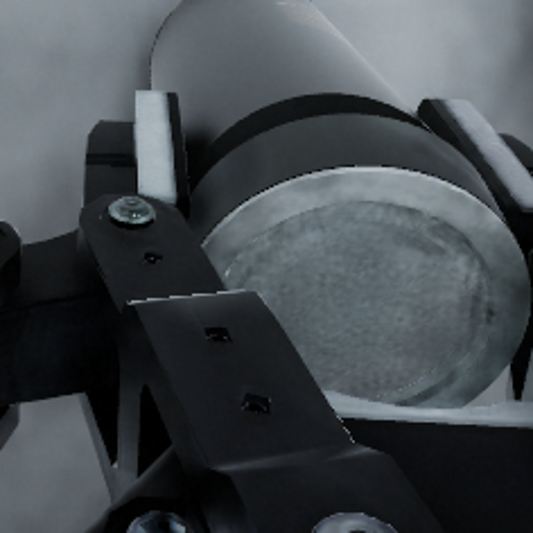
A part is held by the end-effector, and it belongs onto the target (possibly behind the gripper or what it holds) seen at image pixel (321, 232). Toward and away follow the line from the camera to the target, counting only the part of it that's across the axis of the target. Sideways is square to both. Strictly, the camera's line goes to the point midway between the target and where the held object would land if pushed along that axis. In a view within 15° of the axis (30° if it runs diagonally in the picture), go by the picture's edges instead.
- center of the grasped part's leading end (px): x=333, y=252
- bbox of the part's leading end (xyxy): [174, 114, 497, 372]
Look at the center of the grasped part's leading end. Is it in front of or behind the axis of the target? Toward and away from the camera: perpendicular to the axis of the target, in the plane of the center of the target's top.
in front
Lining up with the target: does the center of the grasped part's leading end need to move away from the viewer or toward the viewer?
away
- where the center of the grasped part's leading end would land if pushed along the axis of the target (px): x=317, y=218
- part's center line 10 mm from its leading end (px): x=346, y=301
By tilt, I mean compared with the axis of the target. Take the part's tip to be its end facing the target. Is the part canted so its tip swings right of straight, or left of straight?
Right
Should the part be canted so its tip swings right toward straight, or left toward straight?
Left
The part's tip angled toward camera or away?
toward
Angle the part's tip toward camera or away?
away
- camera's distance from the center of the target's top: 15.4 cm
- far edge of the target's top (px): x=376, y=351
